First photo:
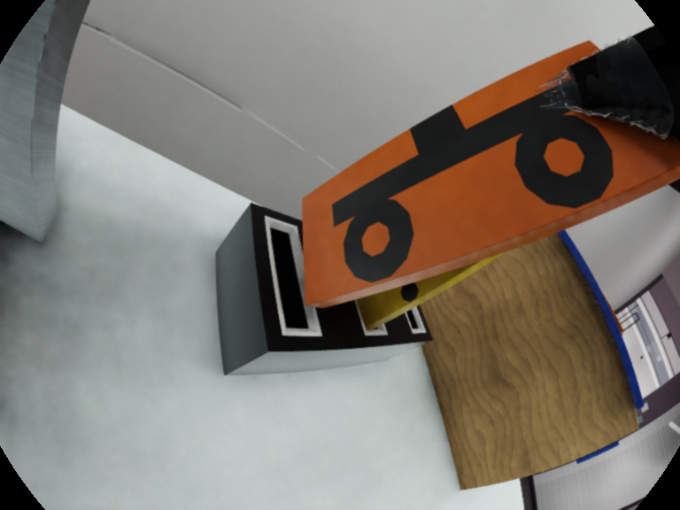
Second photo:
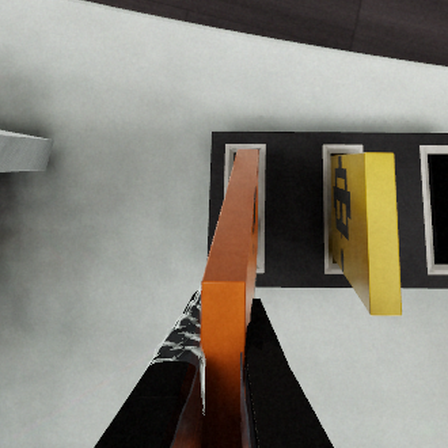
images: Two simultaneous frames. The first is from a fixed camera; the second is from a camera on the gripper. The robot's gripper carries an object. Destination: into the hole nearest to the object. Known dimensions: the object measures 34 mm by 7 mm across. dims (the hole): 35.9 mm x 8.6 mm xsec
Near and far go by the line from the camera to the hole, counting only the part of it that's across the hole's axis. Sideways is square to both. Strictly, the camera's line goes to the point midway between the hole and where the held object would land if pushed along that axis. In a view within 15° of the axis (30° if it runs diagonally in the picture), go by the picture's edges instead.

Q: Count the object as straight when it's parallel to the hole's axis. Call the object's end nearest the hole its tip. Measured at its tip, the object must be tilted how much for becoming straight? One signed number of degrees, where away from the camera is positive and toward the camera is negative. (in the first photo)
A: -9°
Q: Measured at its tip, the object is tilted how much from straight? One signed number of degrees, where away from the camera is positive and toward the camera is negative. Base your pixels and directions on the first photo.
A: +9°
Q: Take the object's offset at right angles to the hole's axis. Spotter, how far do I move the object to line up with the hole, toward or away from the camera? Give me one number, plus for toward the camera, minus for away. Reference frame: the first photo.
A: +2.5 mm
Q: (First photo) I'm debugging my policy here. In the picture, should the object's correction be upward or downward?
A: Downward
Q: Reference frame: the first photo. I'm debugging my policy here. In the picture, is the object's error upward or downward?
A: Upward
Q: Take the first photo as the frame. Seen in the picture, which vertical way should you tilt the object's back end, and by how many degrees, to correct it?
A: Up, 10°
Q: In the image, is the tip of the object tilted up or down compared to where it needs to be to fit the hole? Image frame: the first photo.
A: up
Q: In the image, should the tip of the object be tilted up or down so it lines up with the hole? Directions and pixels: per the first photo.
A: down
